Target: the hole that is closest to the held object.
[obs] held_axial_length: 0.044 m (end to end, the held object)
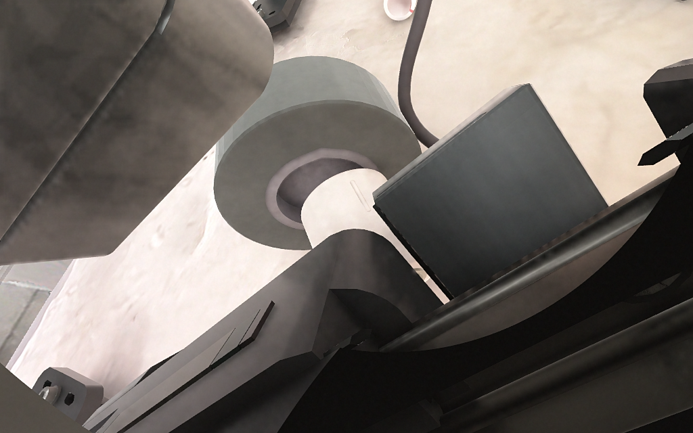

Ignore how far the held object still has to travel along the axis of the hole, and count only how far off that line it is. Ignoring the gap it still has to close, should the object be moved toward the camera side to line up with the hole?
Yes
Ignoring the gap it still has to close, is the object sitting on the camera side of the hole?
No
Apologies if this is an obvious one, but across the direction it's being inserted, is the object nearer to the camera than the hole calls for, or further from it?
further
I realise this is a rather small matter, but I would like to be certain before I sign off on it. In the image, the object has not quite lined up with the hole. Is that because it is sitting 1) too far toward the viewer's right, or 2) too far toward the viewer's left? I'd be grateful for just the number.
1
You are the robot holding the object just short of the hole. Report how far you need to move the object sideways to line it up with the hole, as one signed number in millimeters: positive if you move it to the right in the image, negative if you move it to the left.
-7.6 mm
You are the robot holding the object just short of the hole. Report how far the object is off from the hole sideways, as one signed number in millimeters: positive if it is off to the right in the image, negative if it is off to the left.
+7.6 mm
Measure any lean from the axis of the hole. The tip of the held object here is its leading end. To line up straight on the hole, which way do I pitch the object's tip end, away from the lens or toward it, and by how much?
Away from the lens, 3°
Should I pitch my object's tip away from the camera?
Yes.
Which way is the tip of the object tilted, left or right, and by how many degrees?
Left, 9 degrees
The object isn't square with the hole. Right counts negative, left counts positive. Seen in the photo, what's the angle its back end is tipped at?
-9°
